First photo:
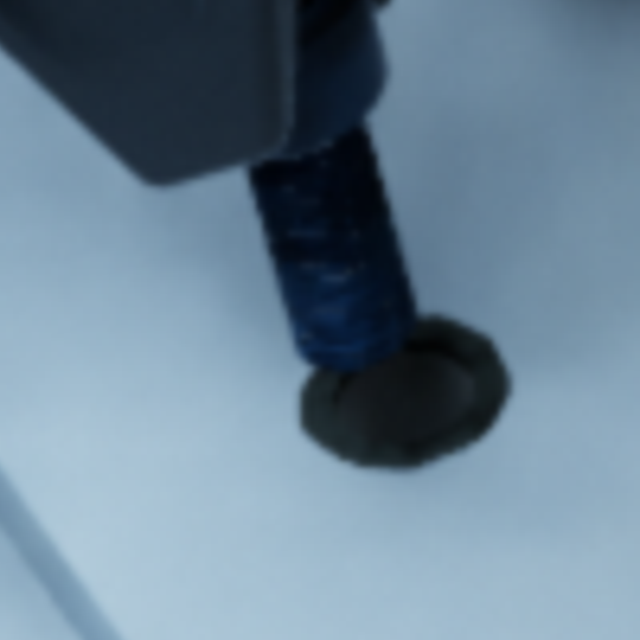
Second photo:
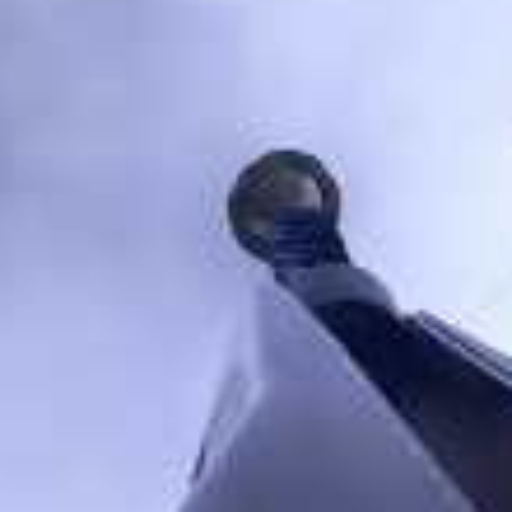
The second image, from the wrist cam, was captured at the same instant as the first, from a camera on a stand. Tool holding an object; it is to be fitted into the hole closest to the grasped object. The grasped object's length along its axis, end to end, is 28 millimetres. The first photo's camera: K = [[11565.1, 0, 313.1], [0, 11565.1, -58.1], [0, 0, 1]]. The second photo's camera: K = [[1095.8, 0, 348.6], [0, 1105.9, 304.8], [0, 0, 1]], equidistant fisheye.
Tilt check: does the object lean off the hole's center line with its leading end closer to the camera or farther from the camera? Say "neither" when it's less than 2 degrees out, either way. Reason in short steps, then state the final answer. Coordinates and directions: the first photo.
Leading end at (358, 332)
10 mm back along its center line: (324, 213)
If it were straight, that would be at (332, 224)
The difference has a component of 13.3 px farther from the camera
At about 11.5 px/mm, that's 13.3 / 11.5 = 1.2 mm
Its rear end leans asin(1.2 / 10) = 7° that way, so its leading end points closer to the camera
Answer: Closer
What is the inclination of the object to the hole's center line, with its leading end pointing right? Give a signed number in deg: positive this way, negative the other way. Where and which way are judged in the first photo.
2
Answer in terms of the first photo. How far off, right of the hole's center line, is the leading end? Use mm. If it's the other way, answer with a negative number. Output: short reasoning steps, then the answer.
Leading end at (358, 332), hole at (404, 392)
Gap along the axis ≈ 6.2 mm
Pushed straight in, it lands at (373, 398)
Its miss has a component of 31.5 px left
Scale that way ≈ 15.85 px/mm
Offset = 31.5 / 15.85 = 2.0 mm
Answer: -2.0
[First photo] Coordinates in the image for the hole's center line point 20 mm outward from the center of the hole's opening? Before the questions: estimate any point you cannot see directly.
(354, 175)
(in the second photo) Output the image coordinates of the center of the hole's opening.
(284, 208)
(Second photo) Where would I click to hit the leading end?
(303, 240)
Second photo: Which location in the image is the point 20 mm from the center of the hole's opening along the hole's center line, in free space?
(327, 266)
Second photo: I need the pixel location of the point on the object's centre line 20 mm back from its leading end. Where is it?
(330, 324)
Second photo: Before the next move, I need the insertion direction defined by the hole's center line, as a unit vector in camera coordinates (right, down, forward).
[-0.26, -0.36, 0.90]
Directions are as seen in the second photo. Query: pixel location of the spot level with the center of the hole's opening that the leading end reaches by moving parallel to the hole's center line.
(291, 223)
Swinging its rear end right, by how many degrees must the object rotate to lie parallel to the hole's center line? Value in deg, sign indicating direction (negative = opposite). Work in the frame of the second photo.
5
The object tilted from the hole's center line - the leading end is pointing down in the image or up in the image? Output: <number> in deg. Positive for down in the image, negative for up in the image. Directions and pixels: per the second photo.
-4
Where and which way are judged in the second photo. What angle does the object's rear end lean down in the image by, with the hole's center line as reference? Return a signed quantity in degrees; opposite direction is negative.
4
